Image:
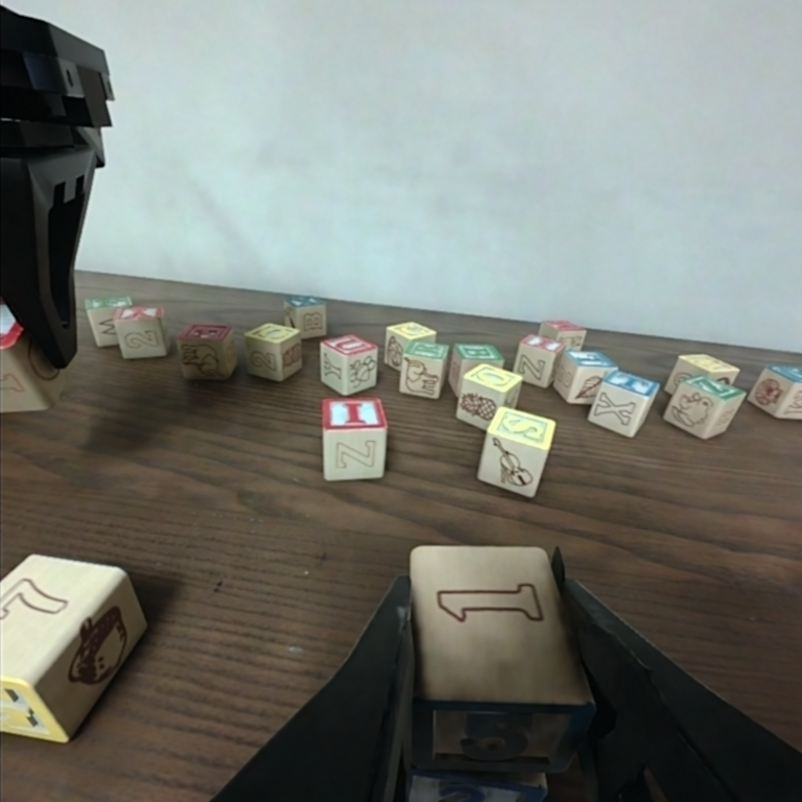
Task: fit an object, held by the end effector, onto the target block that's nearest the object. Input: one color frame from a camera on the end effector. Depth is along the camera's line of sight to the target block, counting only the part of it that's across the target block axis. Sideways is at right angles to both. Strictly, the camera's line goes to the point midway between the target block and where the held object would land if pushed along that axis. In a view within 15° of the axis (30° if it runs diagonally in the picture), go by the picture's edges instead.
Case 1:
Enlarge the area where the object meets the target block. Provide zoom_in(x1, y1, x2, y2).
zoom_in(340, 452, 690, 802)
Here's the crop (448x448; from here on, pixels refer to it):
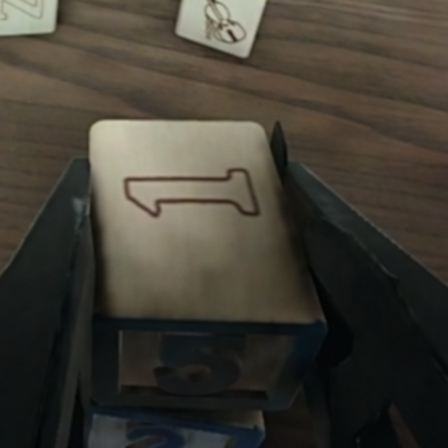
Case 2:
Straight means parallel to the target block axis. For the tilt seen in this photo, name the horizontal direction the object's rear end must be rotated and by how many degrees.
Right, 5°
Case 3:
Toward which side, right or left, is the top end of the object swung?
left
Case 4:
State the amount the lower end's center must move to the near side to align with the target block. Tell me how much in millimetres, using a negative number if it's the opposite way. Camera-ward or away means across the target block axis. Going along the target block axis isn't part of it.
+0.3
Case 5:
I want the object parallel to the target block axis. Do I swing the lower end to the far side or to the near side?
near side
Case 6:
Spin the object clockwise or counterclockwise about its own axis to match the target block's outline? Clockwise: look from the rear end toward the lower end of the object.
clockwise
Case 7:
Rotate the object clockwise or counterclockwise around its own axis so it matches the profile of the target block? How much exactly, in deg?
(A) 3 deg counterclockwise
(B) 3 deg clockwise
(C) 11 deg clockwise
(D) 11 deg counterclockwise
B
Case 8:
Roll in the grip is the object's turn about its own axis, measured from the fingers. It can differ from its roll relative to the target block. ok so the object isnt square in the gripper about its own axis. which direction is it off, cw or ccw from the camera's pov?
ccw
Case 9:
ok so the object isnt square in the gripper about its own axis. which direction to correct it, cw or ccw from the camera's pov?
cw
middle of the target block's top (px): (169, 309)
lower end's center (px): (176, 299)
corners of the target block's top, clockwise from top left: (97, 217), (232, 237), (266, 433), (85, 404)
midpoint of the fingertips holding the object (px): (181, 189)
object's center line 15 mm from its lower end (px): (182, 255)
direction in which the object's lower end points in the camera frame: [0.04, 0.85, 0.52]
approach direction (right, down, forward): [-0.08, 0.87, 0.49]
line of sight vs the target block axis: 27 deg
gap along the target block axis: 3.7 mm
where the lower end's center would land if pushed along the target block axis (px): (172, 309)
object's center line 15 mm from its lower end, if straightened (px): (192, 252)
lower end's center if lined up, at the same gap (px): (172, 299)
